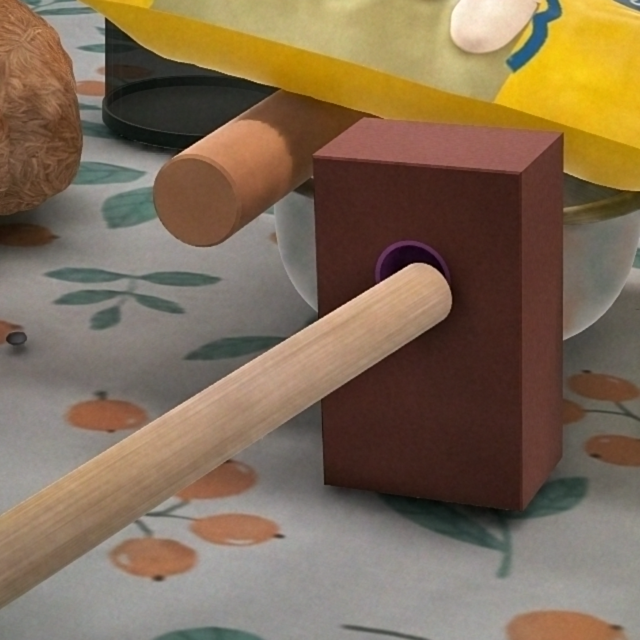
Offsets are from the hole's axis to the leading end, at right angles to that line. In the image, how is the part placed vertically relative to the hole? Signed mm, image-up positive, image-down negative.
-1.6 mm
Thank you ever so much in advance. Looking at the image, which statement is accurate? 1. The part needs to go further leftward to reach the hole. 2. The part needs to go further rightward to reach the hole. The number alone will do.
1
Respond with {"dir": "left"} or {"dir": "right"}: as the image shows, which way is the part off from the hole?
{"dir": "right"}
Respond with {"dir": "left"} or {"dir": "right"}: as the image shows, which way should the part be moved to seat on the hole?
{"dir": "left"}
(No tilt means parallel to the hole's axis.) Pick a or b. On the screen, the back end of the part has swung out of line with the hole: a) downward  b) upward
a
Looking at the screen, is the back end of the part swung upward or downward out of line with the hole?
downward
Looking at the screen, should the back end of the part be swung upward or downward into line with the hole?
upward
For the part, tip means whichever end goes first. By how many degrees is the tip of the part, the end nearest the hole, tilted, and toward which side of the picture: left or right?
14° to the right
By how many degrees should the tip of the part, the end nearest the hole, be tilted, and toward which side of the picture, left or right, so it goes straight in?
14° to the left
